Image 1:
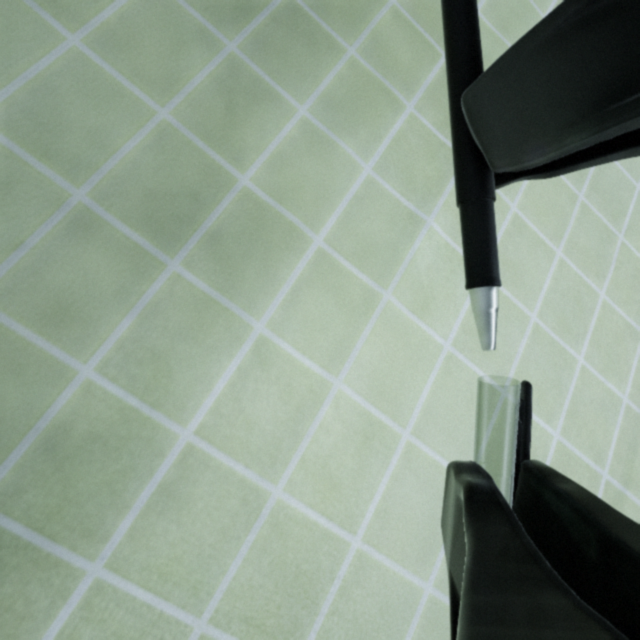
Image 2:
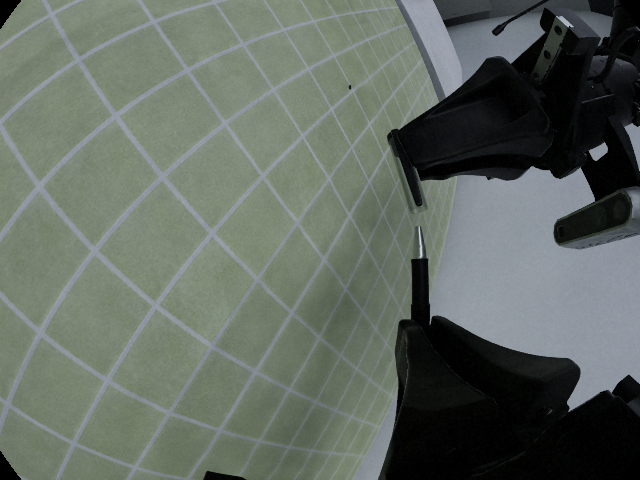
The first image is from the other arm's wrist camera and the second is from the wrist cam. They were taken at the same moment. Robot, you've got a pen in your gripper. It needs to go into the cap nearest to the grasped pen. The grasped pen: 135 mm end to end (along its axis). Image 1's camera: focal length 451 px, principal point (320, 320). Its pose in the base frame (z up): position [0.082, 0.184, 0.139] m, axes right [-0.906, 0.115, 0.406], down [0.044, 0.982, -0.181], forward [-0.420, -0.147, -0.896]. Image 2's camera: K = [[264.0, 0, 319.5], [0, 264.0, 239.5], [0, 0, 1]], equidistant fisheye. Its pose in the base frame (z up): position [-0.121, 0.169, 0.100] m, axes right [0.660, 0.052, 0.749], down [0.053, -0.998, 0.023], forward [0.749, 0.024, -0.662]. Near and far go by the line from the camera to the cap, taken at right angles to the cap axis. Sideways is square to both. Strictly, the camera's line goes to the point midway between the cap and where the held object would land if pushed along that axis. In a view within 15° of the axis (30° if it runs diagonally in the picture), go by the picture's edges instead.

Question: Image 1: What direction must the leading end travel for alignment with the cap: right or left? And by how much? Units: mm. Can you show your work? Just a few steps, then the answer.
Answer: Leading end at (488, 350), cap at (498, 380)
Gap along the axis ≈ 6.9 mm
Pushed straight in, it lands at (487, 377)
Its miss has a component of 11.8 px left
Scale that way ≈ 4.39 px/mm
Offset = 11.8 / 4.39 = 2.7 mm
Final answer: 2.7 mm right
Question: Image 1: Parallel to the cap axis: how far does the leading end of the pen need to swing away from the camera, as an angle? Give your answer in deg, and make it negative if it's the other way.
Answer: +8
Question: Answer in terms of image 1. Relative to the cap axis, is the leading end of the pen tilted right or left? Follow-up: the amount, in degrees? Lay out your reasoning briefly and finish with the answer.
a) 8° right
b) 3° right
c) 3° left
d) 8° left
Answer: Leading end at (488, 350)
50 mm back along its center line: (471, 151)
If it were straight, that would be at (501, 138)
The difference has a component of 30.1 px left
At about 4.42 px/mm, that's 30.1 / 4.42 = 6.8 mm
Its tail end leans asin(6.8 / 50) = 8° that way, so its leading end points right
Final answer: a
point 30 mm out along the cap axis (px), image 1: (506, 255)
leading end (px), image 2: (417, 226)
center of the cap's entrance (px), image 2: (419, 210)
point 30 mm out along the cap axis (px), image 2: (434, 272)
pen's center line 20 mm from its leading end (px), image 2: (419, 268)
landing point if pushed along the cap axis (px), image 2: (414, 212)
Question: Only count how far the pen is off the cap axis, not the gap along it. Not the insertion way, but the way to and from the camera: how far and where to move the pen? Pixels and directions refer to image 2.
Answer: 1.6 mm closer to the camera
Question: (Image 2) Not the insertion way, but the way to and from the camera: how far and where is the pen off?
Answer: 1.6 mm too far from the camera
